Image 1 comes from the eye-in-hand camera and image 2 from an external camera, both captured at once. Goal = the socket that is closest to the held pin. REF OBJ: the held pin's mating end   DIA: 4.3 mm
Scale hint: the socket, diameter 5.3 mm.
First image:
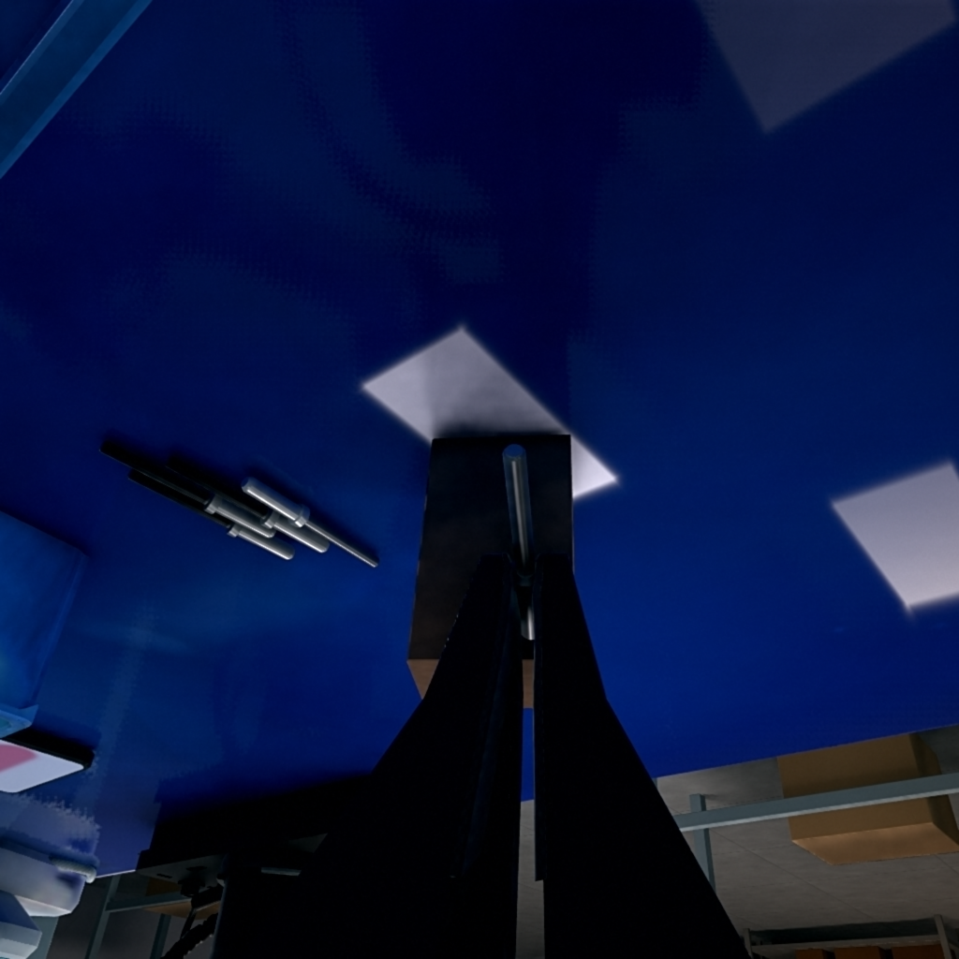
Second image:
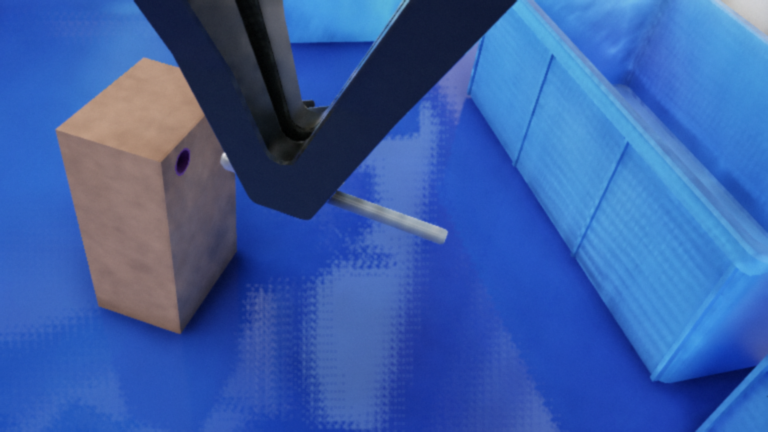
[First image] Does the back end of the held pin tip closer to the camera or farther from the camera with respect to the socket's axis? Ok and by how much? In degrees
4° farther
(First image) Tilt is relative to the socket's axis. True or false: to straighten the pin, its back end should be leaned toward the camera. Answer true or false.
true
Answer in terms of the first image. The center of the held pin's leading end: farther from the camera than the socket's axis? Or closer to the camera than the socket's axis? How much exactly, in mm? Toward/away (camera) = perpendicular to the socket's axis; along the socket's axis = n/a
5.0 mm closer
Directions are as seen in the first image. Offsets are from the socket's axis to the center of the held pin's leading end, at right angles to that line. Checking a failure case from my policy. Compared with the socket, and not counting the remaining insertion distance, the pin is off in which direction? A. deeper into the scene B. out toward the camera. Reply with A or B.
B
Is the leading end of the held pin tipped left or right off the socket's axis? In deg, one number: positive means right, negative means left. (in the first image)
-1
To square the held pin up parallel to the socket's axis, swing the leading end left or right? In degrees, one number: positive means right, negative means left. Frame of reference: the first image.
+1
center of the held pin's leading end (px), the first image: (532, 633)
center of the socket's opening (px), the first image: (533, 633)
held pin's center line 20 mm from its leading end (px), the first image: (525, 569)
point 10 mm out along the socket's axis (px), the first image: (530, 607)
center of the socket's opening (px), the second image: (182, 161)
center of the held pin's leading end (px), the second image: (222, 157)
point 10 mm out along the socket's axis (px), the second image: (226, 175)
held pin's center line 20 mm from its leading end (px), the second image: (313, 190)
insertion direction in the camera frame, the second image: [-0.95, -0.29, 0.12]
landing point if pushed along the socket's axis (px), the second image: (180, 144)
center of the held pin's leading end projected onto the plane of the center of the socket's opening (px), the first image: (535, 656)
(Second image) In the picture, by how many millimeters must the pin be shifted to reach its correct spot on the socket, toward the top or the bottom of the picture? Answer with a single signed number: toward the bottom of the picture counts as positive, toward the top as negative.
+3.3 mm
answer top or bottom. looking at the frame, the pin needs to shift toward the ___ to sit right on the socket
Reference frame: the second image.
bottom
